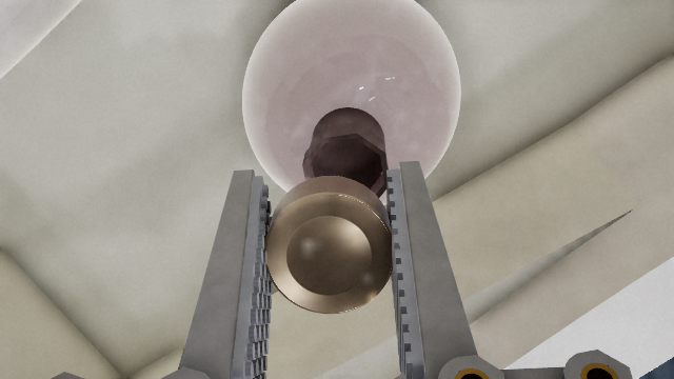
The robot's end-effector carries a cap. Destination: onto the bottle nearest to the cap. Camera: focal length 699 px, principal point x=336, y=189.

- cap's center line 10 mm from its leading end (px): x=329, y=248
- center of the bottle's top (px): x=346, y=174
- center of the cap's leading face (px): x=330, y=233
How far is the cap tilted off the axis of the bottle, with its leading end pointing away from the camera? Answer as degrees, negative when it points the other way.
5.8
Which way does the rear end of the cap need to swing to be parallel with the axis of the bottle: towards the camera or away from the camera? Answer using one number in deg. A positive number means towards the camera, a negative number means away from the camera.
-5.8
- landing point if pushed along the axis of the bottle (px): x=334, y=196
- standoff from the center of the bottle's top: 22.4 mm
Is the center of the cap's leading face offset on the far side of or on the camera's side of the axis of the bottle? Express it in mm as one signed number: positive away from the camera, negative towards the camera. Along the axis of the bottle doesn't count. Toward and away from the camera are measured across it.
6.5
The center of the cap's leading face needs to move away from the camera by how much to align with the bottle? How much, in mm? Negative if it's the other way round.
-6.5
